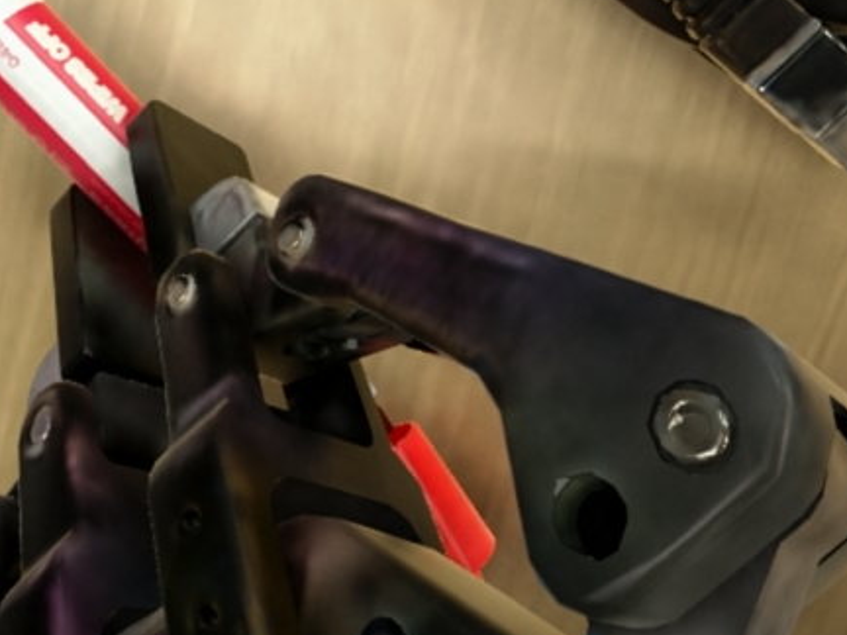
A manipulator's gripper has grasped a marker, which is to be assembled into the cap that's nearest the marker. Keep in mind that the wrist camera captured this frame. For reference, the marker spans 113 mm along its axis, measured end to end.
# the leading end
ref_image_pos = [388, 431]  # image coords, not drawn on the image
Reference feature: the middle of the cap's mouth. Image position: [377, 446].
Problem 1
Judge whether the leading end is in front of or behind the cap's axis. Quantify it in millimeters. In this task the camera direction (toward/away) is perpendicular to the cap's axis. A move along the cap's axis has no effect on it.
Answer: 1.7 mm behind
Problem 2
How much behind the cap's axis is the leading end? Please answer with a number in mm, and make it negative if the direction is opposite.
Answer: +1.7
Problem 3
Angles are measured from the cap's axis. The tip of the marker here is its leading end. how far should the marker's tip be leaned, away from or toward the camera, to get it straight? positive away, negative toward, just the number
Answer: -8°
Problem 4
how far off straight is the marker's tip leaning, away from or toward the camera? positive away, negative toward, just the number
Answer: +8°
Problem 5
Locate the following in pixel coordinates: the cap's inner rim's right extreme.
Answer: [412, 424]
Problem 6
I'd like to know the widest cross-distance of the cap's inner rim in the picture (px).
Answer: 81
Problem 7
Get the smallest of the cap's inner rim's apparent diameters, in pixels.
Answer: 17
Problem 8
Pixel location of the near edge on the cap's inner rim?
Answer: [382, 454]
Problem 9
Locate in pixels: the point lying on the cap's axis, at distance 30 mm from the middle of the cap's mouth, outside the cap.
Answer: [288, 293]
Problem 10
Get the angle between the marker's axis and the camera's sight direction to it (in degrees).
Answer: 71
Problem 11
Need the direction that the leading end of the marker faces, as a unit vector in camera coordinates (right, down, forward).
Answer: [0.70, 0.72, 0.03]
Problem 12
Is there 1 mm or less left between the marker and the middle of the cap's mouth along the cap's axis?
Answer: yes
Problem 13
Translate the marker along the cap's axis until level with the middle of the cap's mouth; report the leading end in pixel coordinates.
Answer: [391, 435]
